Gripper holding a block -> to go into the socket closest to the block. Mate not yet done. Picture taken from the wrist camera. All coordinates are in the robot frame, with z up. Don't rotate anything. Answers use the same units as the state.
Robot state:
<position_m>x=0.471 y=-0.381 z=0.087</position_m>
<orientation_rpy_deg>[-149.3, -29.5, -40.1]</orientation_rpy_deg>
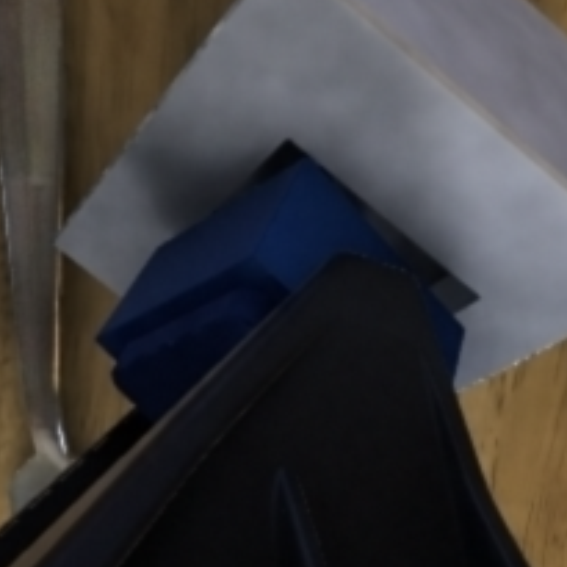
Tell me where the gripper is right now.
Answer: x=0.471 y=-0.381 z=0.087
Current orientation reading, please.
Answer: [-149.3, -29.5, -40.1]
